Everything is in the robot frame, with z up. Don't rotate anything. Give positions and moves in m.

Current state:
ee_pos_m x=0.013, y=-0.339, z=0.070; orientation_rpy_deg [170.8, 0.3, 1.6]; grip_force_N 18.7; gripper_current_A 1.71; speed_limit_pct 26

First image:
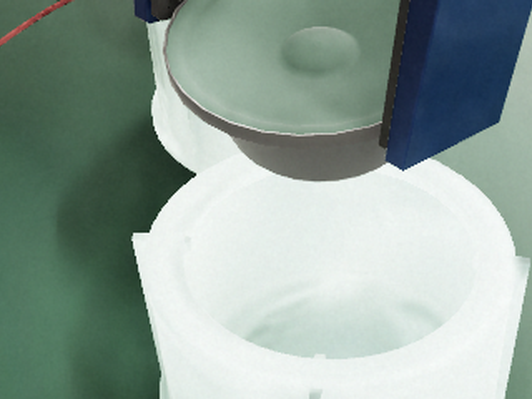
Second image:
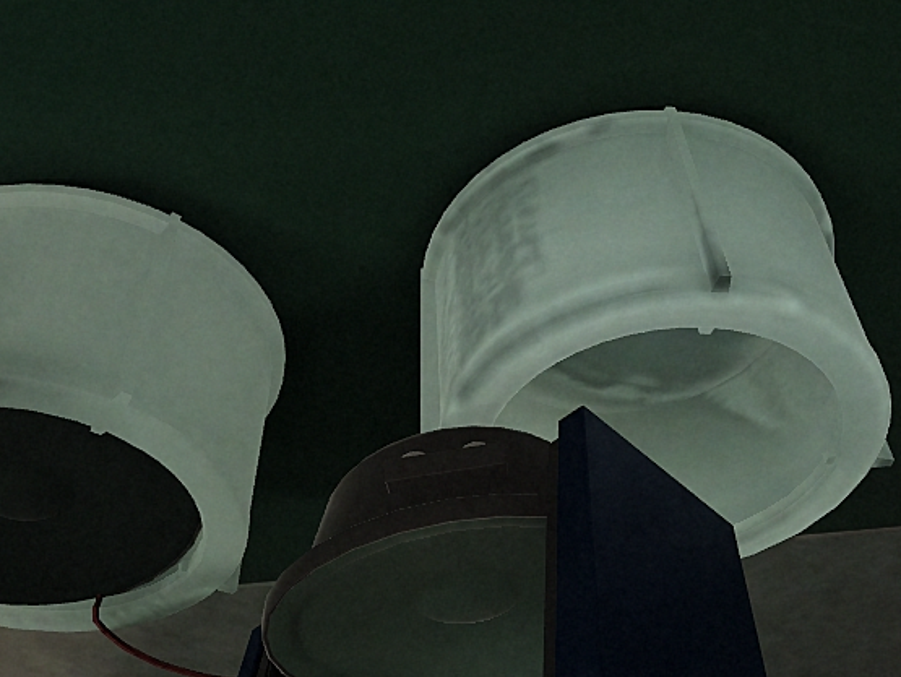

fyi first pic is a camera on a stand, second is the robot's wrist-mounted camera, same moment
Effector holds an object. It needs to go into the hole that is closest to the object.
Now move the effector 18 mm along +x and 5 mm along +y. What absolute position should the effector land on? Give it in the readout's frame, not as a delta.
x=0.031, y=-0.334, z=0.070
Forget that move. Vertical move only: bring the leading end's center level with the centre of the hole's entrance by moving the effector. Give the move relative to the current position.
x=0.000, y=0.000, z=-0.004
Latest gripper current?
1.71 A
